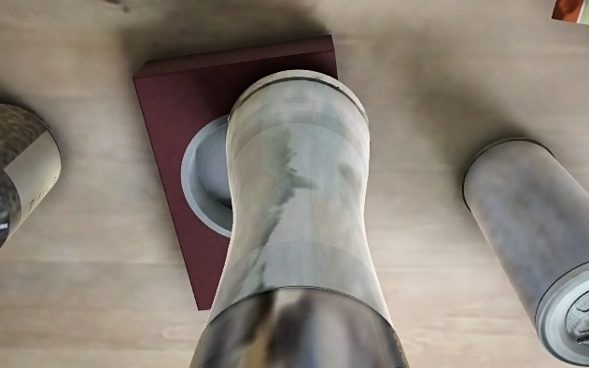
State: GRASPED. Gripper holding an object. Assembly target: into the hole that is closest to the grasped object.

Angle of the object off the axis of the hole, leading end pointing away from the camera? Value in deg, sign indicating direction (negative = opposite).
-1
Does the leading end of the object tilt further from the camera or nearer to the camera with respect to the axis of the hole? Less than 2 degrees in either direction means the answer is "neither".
neither
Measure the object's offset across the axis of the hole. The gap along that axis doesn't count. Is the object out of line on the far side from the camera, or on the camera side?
On the camera side, 28.8 mm.
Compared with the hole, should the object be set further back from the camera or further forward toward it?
Further back
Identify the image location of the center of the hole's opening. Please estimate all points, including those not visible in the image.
(255, 180)
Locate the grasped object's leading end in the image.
(297, 139)
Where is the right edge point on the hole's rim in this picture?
(321, 186)
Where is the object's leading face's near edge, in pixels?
(304, 69)
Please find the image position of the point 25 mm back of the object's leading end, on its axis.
(298, 165)
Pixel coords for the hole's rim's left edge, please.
(188, 175)
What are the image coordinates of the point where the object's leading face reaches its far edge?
(291, 201)
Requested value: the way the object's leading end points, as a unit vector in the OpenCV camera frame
[0.00, -0.48, 0.87]
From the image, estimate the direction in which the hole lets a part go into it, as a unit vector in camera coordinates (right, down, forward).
[0.00, -0.47, 0.88]
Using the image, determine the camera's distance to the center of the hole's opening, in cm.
27.1 cm
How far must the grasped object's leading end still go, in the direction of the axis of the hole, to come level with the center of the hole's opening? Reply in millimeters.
13.3 mm
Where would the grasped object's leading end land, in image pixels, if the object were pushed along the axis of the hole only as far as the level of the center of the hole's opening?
(297, 128)
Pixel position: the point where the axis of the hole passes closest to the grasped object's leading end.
(253, 193)
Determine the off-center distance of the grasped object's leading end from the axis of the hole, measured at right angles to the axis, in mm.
33.9
